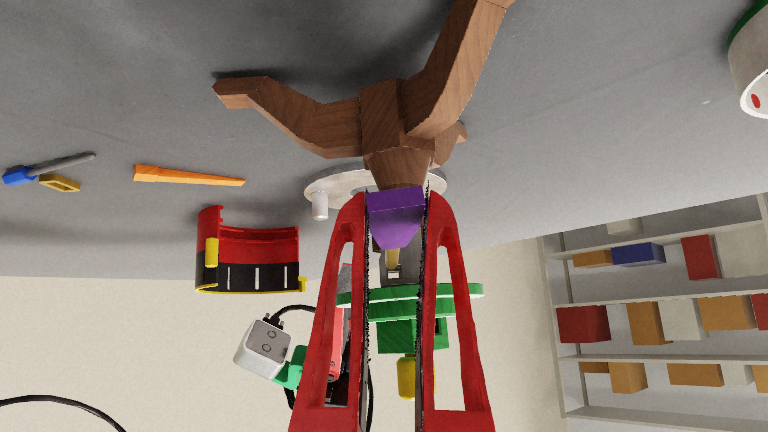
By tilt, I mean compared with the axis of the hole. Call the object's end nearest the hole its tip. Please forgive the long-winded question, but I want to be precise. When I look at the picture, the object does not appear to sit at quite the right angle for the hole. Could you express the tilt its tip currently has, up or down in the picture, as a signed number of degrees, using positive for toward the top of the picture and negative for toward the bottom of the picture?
-6.5°
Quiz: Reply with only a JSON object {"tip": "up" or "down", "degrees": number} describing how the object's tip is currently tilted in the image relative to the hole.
{"tip": "down", "degrees": 6.5}
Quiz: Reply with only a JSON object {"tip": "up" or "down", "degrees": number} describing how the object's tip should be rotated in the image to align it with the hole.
{"tip": "up", "degrees": 6.5}
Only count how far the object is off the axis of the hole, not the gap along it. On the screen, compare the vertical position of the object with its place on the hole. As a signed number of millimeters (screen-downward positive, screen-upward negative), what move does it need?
+2.1 mm
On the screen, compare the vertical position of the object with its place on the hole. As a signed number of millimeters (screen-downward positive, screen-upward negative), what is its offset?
-2.1 mm
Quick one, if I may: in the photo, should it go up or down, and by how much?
Down, 2.1 mm
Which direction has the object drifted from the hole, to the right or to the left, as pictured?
It has drifted to the left.
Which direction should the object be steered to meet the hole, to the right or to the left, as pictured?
It should be steered to the right.
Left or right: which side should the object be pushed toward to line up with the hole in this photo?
right
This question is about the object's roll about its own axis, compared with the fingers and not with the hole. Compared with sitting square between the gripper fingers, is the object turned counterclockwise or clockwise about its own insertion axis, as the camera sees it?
Counterclockwise
